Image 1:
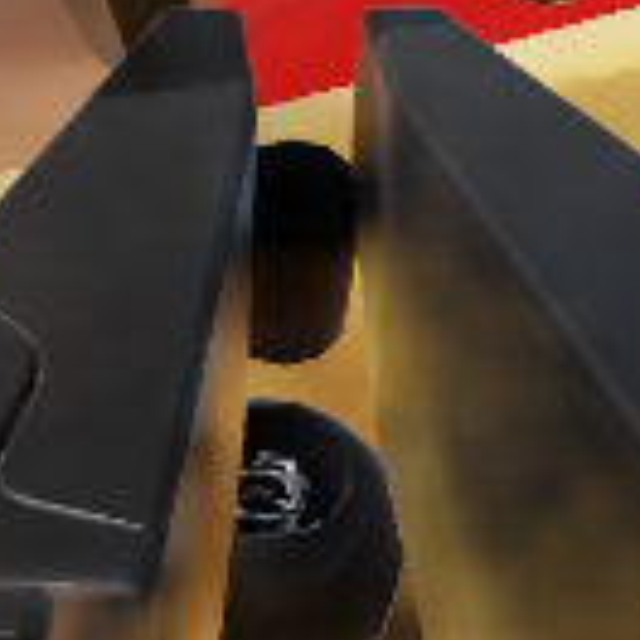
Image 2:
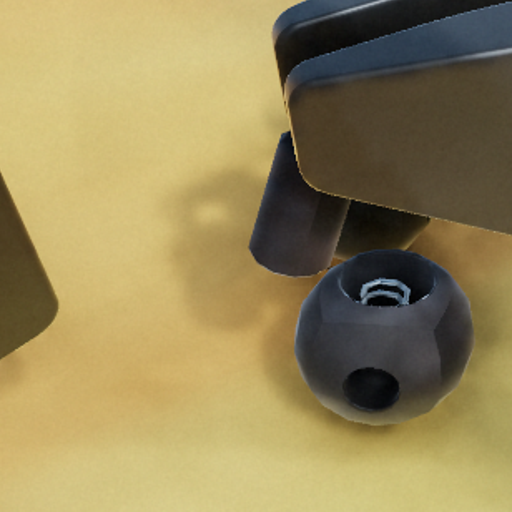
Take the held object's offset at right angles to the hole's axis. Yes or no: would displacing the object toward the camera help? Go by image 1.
Yes

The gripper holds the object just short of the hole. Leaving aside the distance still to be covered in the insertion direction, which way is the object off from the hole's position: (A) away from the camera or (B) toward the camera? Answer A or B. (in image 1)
A

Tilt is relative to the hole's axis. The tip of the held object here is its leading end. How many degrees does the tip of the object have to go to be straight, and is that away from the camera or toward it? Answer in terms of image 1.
14°, toward the camera

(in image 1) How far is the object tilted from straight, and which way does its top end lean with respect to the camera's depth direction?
14 degrees, top end toward the camera

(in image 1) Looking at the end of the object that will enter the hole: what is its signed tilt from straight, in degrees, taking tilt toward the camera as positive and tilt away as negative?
-14°
